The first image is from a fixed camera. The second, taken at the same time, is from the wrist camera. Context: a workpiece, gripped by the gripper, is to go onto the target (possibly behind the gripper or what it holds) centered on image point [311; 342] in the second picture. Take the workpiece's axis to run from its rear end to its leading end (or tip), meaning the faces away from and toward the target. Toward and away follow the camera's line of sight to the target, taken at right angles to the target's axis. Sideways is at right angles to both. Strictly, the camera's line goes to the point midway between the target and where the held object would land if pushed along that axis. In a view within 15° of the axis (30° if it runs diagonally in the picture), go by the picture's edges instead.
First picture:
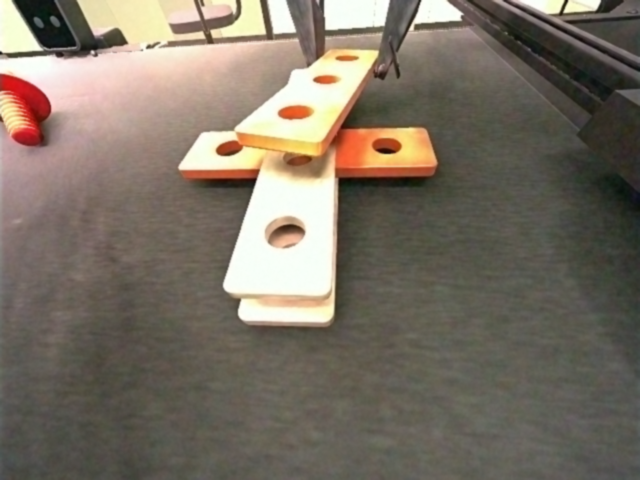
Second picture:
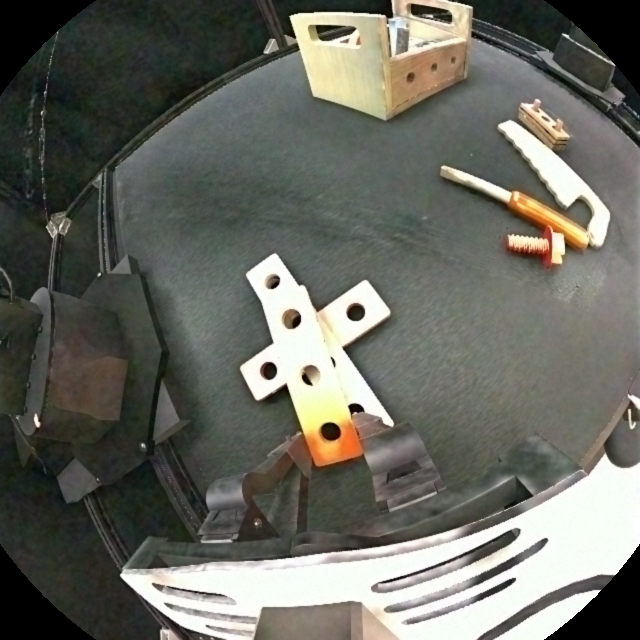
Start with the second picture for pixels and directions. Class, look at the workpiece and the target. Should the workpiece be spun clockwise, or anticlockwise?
anticlockwise
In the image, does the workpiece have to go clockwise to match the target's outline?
No.
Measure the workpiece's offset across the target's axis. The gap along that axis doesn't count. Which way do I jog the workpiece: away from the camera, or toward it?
away
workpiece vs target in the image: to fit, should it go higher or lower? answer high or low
high
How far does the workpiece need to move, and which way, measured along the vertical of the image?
18.8 mm toward the top
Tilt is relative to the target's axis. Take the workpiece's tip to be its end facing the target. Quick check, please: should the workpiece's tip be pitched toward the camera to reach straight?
Yes
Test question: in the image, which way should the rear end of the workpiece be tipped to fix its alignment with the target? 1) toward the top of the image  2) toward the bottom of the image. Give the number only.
1
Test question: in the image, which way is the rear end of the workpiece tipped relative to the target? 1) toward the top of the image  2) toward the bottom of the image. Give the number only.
2
